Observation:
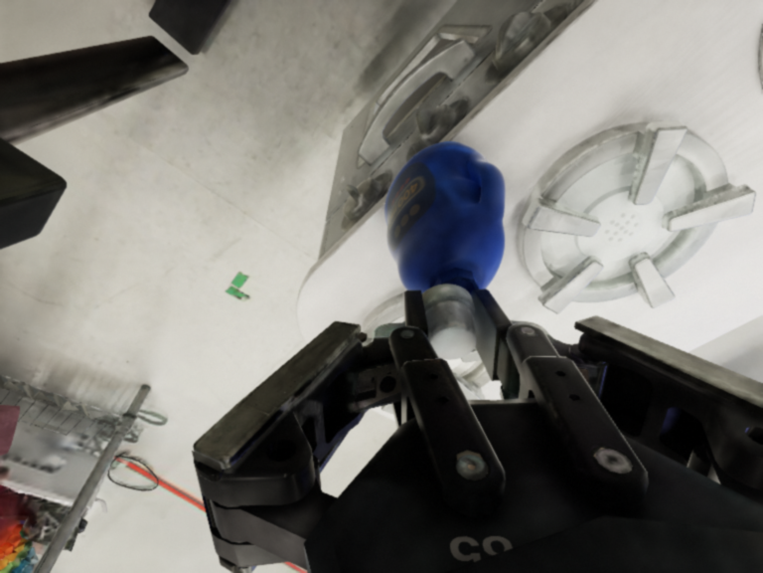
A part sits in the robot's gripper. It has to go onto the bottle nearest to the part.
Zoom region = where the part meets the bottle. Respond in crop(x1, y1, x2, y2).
crop(380, 250, 530, 400)
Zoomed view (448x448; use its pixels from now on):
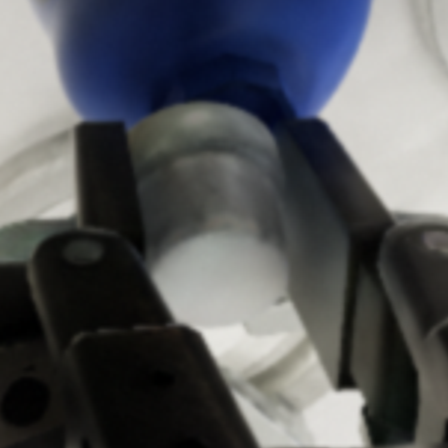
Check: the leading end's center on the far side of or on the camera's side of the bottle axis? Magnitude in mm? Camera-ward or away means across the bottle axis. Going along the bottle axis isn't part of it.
Far side, 2 mm
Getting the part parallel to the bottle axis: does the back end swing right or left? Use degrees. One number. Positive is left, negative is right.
0.3
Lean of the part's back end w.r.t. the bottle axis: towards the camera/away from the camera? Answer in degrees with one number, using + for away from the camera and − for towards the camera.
-0.4
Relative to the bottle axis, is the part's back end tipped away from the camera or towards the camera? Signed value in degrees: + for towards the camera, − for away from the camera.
0.4
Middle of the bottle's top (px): (234, 134)
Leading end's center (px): (192, 166)
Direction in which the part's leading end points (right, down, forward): [-0.02, -0.60, 0.80]
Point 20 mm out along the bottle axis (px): (259, 229)
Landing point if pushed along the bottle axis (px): (190, 155)
